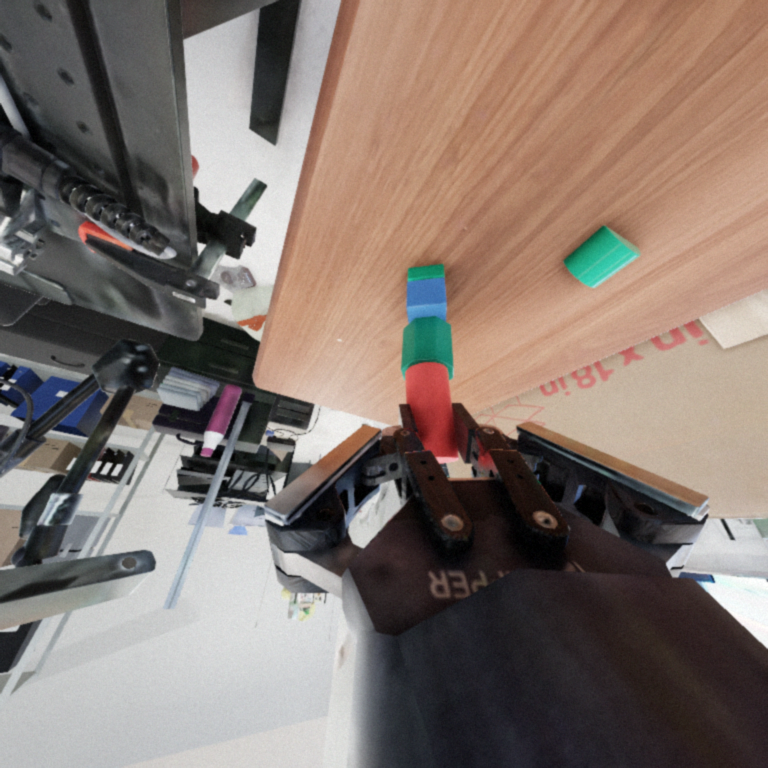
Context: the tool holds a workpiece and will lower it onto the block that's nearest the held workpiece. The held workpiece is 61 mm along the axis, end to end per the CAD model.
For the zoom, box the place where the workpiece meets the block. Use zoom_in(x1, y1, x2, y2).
zoom_in(320, 260, 510, 450)
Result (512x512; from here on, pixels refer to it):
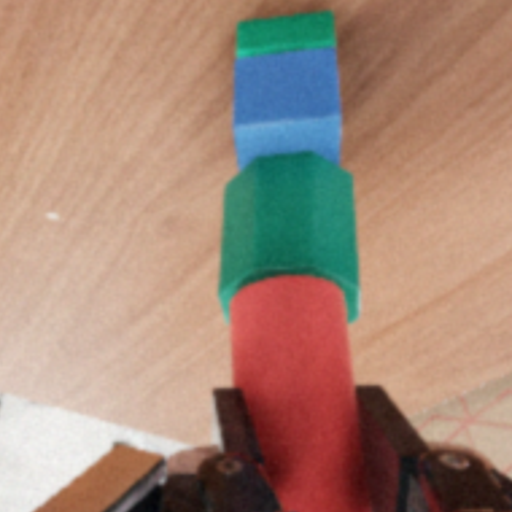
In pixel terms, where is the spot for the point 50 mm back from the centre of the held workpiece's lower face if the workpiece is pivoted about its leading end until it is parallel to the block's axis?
(289, 486)
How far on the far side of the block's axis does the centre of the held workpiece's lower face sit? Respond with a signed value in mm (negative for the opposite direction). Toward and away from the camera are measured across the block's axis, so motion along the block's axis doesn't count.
-8.4
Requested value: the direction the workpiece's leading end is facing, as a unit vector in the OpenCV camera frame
[-0.01, -0.91, 0.41]
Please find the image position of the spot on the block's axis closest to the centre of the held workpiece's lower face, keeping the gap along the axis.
(289, 318)
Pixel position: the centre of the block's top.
(289, 308)
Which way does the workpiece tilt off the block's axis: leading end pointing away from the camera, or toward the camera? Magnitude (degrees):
toward, 7.0°
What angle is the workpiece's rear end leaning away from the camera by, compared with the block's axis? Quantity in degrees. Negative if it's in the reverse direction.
7.0
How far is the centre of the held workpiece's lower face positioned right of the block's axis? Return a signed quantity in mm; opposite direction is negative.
-0.9
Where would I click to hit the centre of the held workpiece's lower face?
(285, 301)
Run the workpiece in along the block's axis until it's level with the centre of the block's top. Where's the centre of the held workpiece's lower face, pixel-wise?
(285, 291)
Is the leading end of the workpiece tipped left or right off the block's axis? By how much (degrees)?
left, 3.4°
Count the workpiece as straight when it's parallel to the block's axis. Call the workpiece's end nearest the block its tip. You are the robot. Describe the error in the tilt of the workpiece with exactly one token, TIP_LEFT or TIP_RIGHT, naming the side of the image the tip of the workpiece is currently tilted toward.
TIP_LEFT
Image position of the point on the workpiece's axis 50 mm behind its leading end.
(302, 493)
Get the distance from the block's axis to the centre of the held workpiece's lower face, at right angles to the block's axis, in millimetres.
8.5 mm
